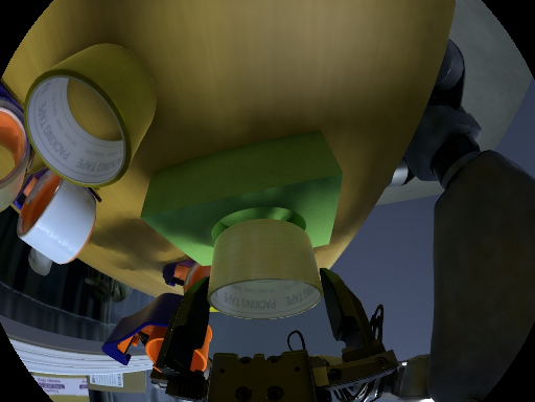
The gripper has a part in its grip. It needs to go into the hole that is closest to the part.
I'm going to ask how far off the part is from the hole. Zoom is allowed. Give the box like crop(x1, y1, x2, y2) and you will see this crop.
crop(190, 150, 390, 350)
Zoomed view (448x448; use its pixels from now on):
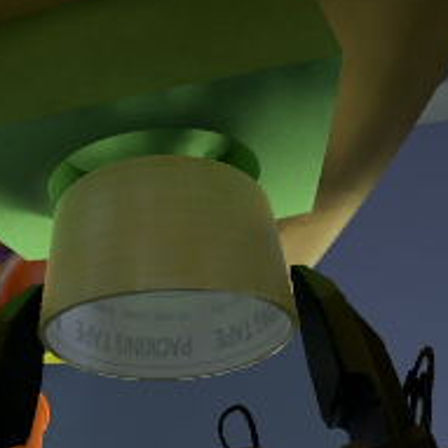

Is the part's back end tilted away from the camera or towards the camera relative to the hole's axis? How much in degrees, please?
Towards, 13 deg

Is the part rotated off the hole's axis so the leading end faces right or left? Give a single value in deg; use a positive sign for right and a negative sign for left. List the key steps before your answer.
Leading end at [164, 230]
30 mm back along its center line: [167, 304]
If it were straight, that would be at [174, 310]
The difference has a component of 6.1 px left
At about 3.01 px/mm, that's 6.1 / 3.01 = 2.0 mm
Its back end leans asin(2.0 / 30) = 4° that way, so its leading end points right
So: 4
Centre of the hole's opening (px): [155, 190]
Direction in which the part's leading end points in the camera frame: [-0.05, -0.64, 0.76]
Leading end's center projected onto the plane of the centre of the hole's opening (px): [159, 188]
